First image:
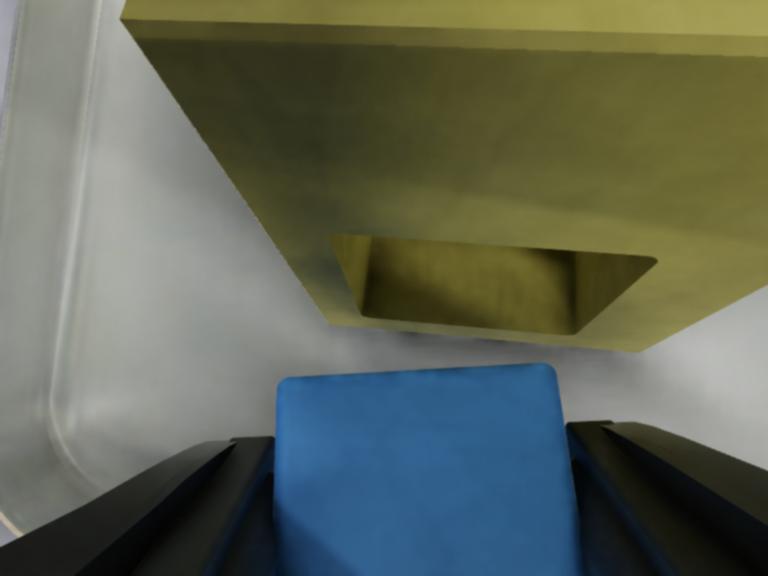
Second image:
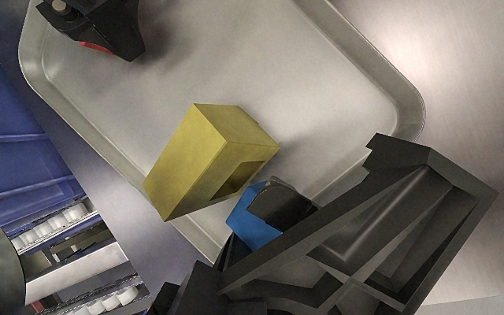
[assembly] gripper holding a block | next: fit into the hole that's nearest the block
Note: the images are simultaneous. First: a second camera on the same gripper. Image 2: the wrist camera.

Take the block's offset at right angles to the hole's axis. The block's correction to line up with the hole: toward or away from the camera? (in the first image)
Toward
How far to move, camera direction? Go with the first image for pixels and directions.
4 mm toward the camera.
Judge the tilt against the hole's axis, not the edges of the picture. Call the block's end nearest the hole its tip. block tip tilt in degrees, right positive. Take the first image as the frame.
-9.0
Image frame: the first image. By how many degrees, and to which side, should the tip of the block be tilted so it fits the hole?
9.0° to the right
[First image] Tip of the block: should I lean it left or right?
Right.
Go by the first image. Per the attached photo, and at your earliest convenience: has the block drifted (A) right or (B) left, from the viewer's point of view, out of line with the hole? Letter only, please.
B
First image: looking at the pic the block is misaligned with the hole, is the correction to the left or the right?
to the right
